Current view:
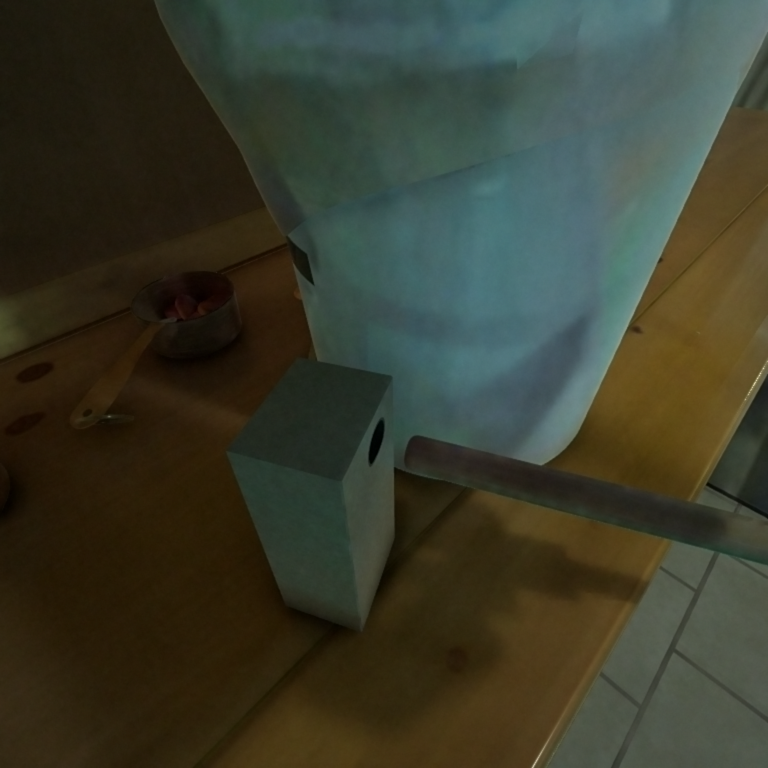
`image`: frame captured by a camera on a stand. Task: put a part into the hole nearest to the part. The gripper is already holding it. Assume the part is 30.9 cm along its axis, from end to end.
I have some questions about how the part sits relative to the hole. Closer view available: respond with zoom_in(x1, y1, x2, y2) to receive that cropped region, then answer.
zoom_in(300, 350, 500, 550)
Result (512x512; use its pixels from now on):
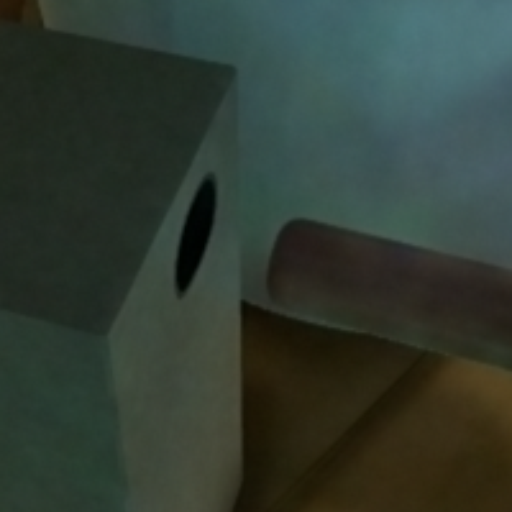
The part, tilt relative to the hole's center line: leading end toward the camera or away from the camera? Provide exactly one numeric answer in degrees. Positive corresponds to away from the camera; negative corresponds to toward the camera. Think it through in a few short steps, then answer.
If it were straight, the part would be seen about 80° from end-on
It's seen about 86° from end-on
Its back end leans 86 - 80 = 6° away from the camera, so its leading end points toward the camera
Final answer: -6
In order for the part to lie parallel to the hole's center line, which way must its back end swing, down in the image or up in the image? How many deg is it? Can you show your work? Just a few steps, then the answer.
Leading end at x=270, y=258
20 mm back along its center line: x=432, y=297
If it were straight, that would be at x=432, y=297
The difference has a component of 0.5 px down in the image
At about 8.45 px/mm, that's 0.5 / 8.45 = 0.1 mm
Its back end leans asin(0.1 / 20) = 0° that way
Final answer: 0°
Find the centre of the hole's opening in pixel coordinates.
x=196, y=235
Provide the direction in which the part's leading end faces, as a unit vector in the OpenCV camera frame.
[-0.96, -0.21, 0.16]
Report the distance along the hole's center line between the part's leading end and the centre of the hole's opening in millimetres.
9.8 mm
